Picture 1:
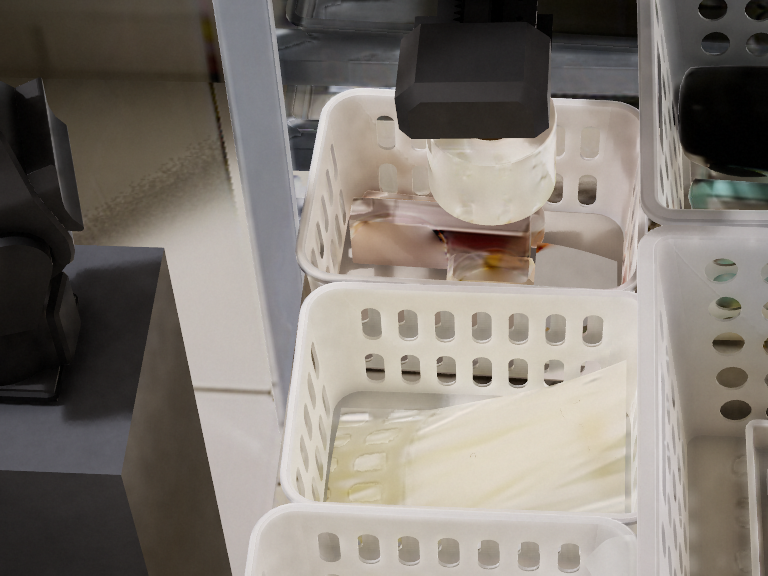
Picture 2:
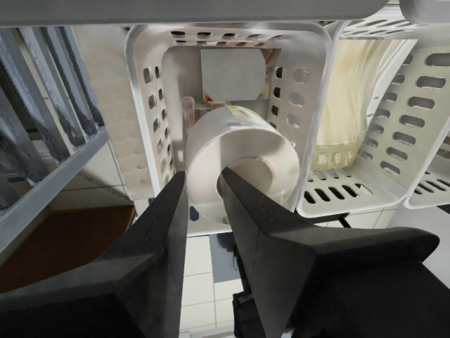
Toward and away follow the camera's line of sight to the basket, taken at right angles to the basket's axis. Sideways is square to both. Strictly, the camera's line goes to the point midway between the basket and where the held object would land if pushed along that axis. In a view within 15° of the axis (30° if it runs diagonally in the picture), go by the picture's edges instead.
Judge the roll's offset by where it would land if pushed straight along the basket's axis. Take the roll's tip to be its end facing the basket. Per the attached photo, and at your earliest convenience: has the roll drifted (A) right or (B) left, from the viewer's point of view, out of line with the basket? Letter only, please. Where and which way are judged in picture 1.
A
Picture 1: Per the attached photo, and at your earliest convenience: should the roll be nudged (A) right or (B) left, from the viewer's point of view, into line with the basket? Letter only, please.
B
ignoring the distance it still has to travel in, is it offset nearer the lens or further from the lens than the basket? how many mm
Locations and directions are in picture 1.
further from the lens, 3.1 mm
